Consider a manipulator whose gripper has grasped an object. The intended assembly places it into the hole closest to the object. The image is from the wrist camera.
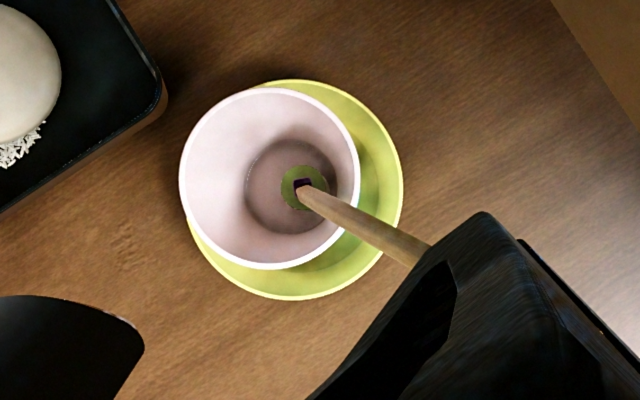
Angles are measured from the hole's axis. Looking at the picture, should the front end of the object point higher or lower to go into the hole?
lower
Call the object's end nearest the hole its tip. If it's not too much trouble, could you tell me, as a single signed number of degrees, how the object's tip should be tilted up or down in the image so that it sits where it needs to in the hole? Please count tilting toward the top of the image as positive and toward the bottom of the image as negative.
-7°
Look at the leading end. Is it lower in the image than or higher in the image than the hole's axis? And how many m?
0.0031 m lower
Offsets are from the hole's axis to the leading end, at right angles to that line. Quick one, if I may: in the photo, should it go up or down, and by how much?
Up, 3.1 mm
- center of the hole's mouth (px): (302, 187)
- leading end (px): (303, 193)
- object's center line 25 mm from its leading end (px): (311, 197)
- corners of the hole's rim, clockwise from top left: (292, 180), (310, 177), (312, 194), (295, 197)
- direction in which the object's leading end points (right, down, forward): [-0.17, -0.09, 0.98]
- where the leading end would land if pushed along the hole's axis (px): (305, 193)
